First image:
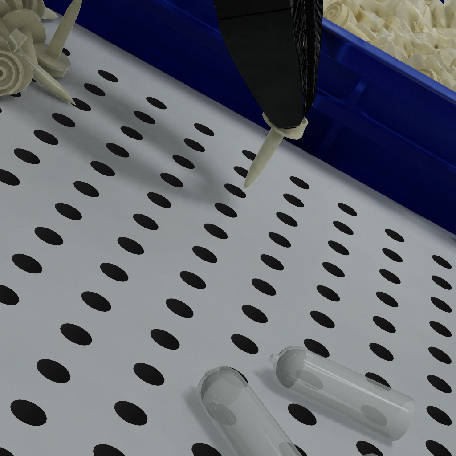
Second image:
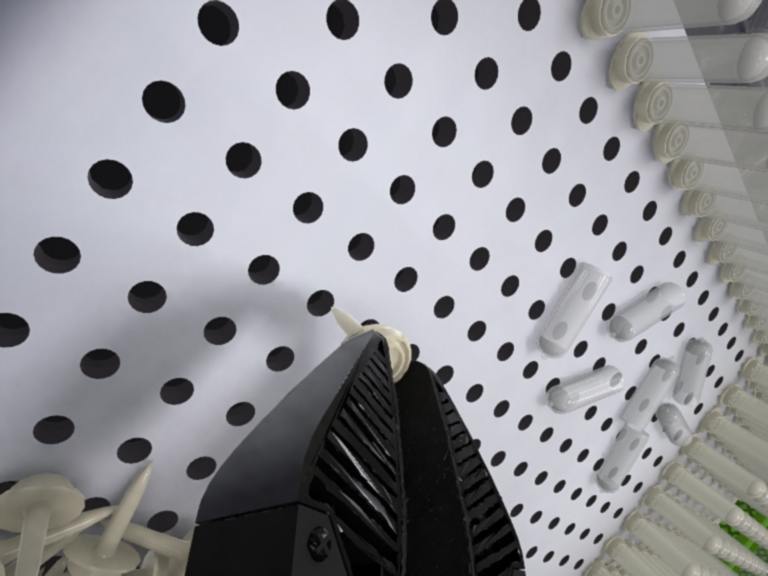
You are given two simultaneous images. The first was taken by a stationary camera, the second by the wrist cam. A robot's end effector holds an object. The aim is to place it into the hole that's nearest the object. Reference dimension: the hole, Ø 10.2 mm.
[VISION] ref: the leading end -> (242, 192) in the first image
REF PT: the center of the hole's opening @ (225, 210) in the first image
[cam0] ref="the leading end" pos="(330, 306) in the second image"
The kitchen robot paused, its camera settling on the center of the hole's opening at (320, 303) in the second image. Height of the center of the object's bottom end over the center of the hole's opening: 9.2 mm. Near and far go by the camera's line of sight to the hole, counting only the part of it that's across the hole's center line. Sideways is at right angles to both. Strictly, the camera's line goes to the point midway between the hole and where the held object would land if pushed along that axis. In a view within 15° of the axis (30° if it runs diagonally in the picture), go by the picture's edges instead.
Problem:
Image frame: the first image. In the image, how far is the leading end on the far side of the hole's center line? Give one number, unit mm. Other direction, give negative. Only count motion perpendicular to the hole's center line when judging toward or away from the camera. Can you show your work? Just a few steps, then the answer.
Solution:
The first image: leading end at (242, 192), hole at (225, 210)
The second image: leading end at (330, 306), hole at (320, 303)
Let g be the gap along the axis, d the offset away from the first image's camera, and s the offset to the right in the first image
s ≈ 2.3 mm
In the first image it looks 9.2 mm out along the axis: 0.93 g + 0.36 d = 9.2
In the second image it looks 3.0 mm out along the axis: 0.53 g - 0.82 d - 0.21 s = 3.0
Solving: g = 9.2 mm, d = 1.7 mm
So: 1.7
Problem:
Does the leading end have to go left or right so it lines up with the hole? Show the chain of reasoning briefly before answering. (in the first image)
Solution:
Leading end at (242, 192), hole at (225, 210)
Gap along the axis ≈ 9.2 mm
Pushed straight in, it lands at (231, 211)
Its miss has a component of 5.7 px right
Scale that way ≈ 2.52 px/mm
Offset = 5.7 / 2.52 = 2.3 mm
So: left
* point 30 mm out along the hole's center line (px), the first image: (261, 147)
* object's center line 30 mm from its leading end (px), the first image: (279, 129)
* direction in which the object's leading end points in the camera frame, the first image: [-0.47, 0.80, 0.38]
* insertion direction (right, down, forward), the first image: [-0.46, 0.81, 0.37]
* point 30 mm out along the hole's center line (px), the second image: (355, 343)
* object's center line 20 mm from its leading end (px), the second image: (356, 333)
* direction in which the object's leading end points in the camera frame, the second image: [-0.47, -0.37, 0.80]
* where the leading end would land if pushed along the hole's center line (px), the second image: (320, 295)
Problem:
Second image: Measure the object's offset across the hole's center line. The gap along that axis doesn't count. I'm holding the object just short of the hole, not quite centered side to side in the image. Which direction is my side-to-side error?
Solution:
Rightward.
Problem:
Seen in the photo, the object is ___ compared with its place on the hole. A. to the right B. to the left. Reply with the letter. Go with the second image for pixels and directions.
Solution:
A
